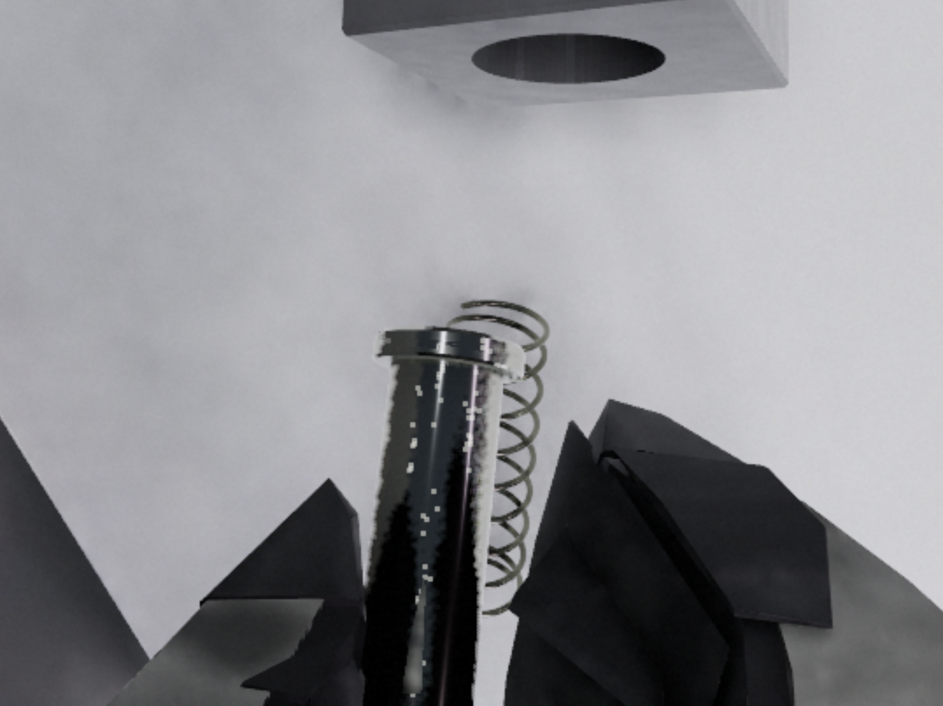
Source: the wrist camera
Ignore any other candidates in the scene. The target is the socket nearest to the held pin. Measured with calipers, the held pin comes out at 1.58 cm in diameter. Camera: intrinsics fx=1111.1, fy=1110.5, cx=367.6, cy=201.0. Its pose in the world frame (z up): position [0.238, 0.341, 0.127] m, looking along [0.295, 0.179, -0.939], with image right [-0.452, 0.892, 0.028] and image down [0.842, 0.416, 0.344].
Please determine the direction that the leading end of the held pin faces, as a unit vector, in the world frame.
[-0.77, -0.23, -0.60]

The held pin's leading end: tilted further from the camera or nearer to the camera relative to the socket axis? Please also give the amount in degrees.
further, 10 degrees

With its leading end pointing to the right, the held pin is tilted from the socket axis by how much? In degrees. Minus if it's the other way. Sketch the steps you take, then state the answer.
Leading end at [450, 341]
30 mm back along its center line: [417, 646]
If it were straight, that would be at [439, 639]
The difference has a component of 19.0 px to the left
At about 10.1 px/mm, that's 19.0 / 10.1 = 1.9 mm
Its back end leans asin(1.9 / 30) = 4° that way, so its leading end points to the right
So: 4

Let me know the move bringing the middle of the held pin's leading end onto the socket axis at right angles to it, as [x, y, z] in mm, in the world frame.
[-5.1, 10.2, 1.3]

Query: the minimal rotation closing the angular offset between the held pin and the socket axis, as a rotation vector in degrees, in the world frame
[-6, 7, 5]
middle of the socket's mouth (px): [567, 60]
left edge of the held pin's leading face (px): [375, 333]
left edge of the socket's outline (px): [471, 59]
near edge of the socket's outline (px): [572, 33]
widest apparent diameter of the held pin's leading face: 151 px
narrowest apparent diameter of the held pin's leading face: 27 px
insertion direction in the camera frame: [0.04, -0.99, 0.13]
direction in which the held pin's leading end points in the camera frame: [0.13, -0.95, 0.29]
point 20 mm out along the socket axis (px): [563, 245]
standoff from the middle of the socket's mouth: 30.5 mm
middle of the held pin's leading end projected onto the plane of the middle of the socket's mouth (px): [460, 58]
